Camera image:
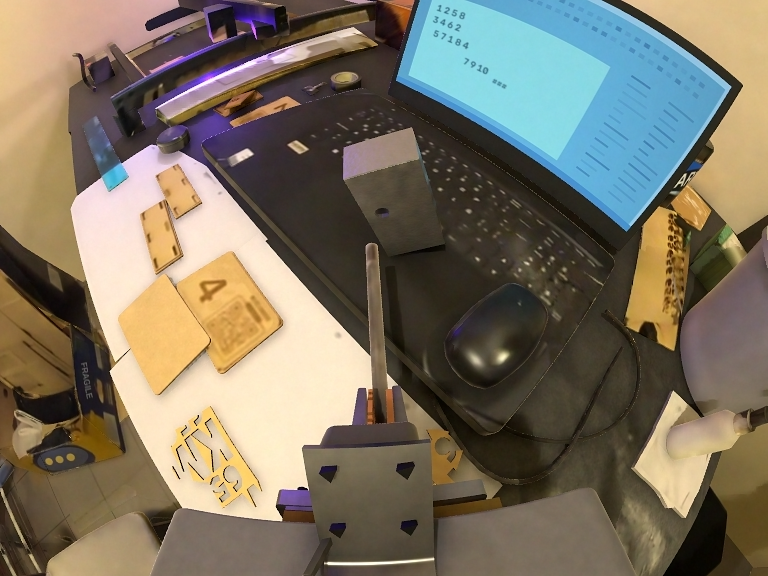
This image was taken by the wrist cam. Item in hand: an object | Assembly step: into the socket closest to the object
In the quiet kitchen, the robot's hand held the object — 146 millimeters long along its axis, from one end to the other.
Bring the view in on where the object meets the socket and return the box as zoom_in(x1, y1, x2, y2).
zoom_in(300, 170, 430, 300)
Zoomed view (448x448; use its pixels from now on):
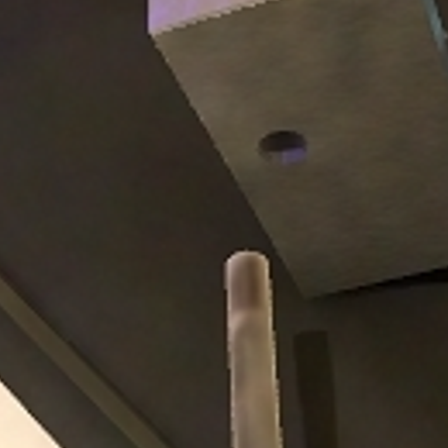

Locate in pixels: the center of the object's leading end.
(247, 264)

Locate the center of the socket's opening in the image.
(282, 147)

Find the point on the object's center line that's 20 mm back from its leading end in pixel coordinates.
(251, 348)

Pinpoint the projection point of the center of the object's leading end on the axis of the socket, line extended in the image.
(293, 269)

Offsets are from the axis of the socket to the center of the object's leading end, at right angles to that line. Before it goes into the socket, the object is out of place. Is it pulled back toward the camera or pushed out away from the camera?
Pulled back

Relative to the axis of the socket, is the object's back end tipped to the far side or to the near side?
near side

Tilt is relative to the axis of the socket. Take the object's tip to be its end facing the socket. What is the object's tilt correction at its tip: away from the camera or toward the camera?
The tip needs 5° toward the camera.

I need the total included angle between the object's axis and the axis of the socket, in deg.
5
